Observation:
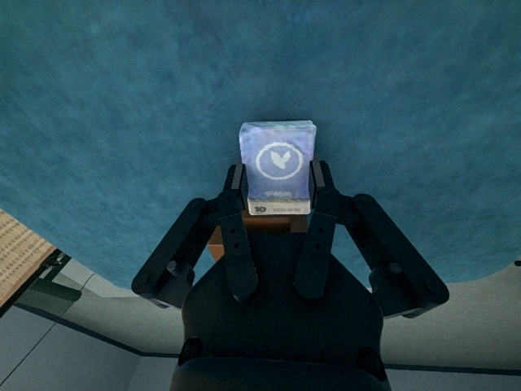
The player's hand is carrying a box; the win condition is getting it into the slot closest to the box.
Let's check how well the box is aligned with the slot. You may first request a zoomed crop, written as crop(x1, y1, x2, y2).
crop(180, 90, 360, 270)
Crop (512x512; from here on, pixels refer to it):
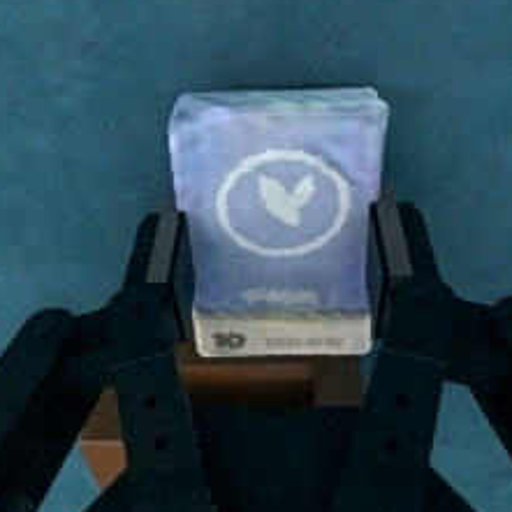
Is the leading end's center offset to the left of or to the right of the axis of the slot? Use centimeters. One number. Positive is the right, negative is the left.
1.84
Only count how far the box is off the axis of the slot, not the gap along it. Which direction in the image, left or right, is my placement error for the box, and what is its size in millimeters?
Right, 18.4 mm
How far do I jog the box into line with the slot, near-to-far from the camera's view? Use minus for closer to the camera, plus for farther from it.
+4.0 mm
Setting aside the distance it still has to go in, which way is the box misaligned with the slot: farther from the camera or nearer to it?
Nearer
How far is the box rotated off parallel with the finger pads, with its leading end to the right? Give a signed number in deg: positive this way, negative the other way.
0
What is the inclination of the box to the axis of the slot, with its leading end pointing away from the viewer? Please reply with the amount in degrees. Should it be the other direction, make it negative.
-7
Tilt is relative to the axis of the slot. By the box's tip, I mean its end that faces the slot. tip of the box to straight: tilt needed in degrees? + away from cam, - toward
+7°
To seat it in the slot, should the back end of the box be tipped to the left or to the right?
left
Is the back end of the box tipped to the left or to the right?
right
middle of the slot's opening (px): [232, 392]
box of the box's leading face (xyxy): [199, 320, 367, 359]
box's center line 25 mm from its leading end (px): [278, 271]
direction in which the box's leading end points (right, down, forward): [0.07, 0.83, 0.55]
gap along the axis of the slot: 2.91 cm
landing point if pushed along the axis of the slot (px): [284, 395]
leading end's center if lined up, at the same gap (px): [223, 335]
